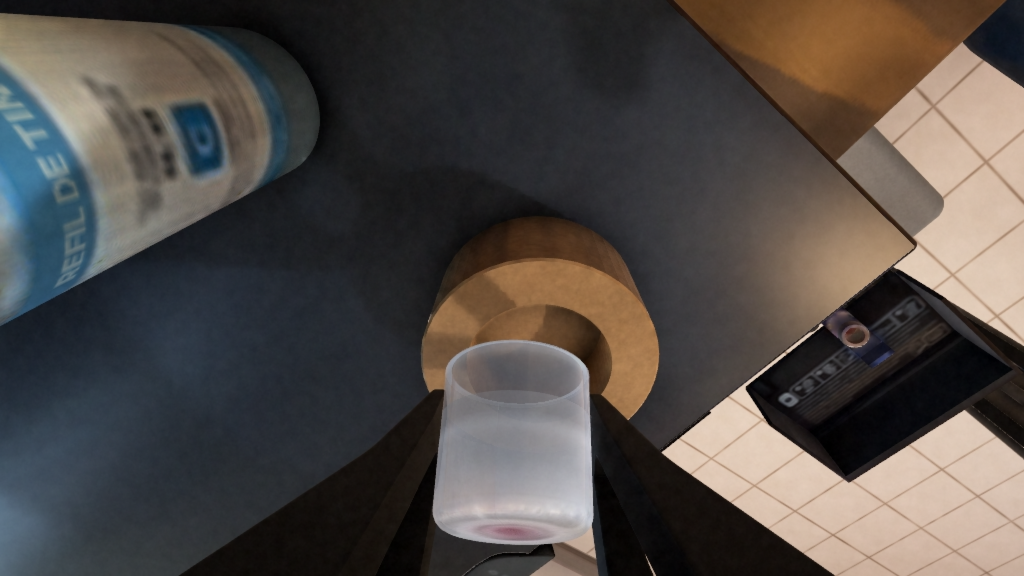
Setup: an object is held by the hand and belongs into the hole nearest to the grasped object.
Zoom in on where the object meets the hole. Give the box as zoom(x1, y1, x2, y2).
zoom(310, 176, 710, 576)
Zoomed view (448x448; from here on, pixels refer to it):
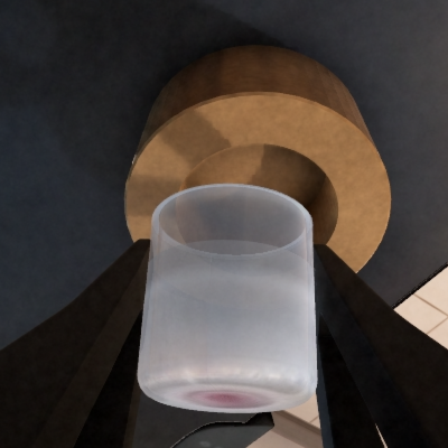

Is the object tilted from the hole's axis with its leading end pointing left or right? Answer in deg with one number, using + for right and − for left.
+1

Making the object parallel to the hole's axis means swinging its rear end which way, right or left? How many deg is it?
Right, 1°

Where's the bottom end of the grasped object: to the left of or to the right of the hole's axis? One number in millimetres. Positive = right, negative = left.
-5.7

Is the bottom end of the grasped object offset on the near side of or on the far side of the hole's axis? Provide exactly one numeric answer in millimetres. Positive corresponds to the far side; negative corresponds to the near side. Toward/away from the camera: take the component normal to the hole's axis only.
-4.7

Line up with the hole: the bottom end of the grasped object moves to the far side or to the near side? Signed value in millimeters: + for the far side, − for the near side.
+4.7

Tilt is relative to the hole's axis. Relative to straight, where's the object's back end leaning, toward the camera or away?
It's leaning away from the camera.

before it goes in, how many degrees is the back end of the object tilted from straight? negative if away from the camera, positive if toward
-25°
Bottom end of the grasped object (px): [232, 224]
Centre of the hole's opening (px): [256, 214]
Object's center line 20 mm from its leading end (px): [229, 315]
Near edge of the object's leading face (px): [228, 182]
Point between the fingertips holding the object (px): [231, 263]
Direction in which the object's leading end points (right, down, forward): [0.03, -0.79, 0.61]
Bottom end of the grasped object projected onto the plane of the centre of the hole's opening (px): [232, 198]
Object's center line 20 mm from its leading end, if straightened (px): [230, 290]
